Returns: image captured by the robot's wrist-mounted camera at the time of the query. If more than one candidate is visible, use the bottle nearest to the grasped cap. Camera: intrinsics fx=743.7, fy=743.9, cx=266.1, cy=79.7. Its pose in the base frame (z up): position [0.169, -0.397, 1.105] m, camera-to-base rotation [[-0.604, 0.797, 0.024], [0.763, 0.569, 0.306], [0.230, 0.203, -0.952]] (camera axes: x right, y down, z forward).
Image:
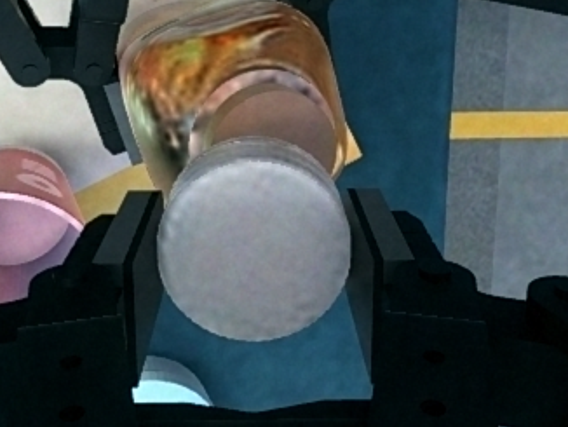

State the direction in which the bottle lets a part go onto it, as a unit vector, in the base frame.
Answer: [0.00, 0.00, -1.00]
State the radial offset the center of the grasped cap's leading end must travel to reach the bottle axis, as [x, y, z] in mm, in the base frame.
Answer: [-12.2, 1.9, 0.0]
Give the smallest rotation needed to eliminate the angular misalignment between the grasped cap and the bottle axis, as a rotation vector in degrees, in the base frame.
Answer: [-10, -7, 0]
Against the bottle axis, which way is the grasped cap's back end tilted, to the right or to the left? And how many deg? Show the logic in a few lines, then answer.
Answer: Leading end at (254, 221)
10 mm back along its center line: (254, 239)
If it were straight, that would be at (264, 239)
The difference has a component of 10.2 px to the left
At about 4.78 px/mm, that's 10.2 / 4.78 = 2.1 mm
Its back end leans asin(2.1 / 10) = 12° that way, so its leading end points to the right
Final answer: left, 12°
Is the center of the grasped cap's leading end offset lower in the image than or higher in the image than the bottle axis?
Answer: lower
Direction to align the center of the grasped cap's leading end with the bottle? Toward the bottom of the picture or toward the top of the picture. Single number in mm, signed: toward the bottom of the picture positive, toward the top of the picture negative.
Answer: -8.4
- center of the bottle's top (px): (274, 156)
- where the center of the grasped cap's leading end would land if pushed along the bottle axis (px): (238, 192)
